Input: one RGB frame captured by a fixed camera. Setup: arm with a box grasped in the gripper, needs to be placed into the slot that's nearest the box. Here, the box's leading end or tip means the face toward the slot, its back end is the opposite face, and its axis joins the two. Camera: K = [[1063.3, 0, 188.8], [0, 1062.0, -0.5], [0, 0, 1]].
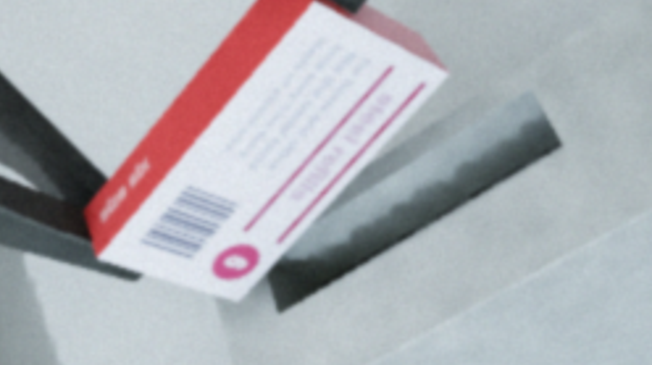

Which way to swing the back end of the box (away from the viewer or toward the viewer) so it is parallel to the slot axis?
Toward
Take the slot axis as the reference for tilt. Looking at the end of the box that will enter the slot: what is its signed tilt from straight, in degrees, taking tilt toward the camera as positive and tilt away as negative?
7°
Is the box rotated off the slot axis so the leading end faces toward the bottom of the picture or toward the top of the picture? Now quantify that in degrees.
6° up
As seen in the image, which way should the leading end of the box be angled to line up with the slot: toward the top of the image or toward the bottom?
bottom
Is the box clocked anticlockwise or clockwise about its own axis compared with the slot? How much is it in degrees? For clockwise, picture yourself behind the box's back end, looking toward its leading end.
10° anticlockwise
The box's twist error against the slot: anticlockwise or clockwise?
The twist error is anticlockwise.
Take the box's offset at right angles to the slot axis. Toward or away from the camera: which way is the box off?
Away from the camera
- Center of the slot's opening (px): (400, 205)
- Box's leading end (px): (327, 171)
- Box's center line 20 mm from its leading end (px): (254, 141)
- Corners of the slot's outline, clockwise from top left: (261, 256), (531, 87), (563, 145), (278, 315)
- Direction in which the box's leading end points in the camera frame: [0.76, 0.37, 0.53]
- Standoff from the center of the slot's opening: 7.4 mm
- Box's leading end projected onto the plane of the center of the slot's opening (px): (347, 183)
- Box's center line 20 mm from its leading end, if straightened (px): (267, 135)
